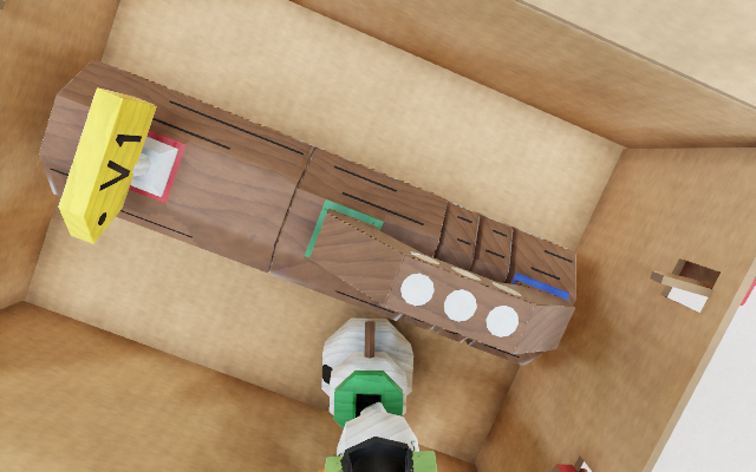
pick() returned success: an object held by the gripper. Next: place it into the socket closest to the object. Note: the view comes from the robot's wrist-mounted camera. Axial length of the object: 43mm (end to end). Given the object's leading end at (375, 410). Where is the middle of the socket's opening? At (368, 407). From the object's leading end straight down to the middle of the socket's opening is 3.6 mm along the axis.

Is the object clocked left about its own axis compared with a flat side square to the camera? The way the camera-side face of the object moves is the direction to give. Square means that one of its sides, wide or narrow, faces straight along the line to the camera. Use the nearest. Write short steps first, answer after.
Across its leading end, its midline runs from (367, 414) to (383, 406)
Square to the camera, that would run from (366, 410) to (385, 409)
So it's rolled about 25° left
Final answer: yes
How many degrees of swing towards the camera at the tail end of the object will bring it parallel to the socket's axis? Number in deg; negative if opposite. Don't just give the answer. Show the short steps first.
If it were straight, the object would be seen about 28° from end-on
It's seen about 37° from end-on
Its tail end leans 37 - 28 = 9° farther from the camera, so its leading end points closer to the camera
Final answer: 9
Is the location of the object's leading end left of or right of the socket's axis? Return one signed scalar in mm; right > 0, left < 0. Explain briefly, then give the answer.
Leading end at (375, 410), socket at (368, 407)
Gap along the axis ≈ 3.6 mm
Pushed straight in, it lands at (375, 405)
Its miss has a component of 7.0 px right
Scale that way ≈ 2.77 px/mm
Offset = 7.0 / 2.77 = 2.5 mm
Final answer: 2.5
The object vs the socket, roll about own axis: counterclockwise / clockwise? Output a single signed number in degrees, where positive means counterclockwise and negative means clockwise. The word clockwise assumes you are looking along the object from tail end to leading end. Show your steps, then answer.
Across its leading end, its midline runs from (367, 414) to (383, 406)
Matched to the socket, that would run from (366, 410) to (385, 410)
So it's rolled about 30° counterclockwise
Final answer: 30
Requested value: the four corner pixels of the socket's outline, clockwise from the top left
(354, 394), (383, 394), (382, 421), (353, 420)
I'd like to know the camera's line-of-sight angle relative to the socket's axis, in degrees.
28
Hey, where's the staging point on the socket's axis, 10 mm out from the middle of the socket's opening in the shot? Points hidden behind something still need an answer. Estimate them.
(368, 421)
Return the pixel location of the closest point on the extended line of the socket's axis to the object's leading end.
(368, 412)
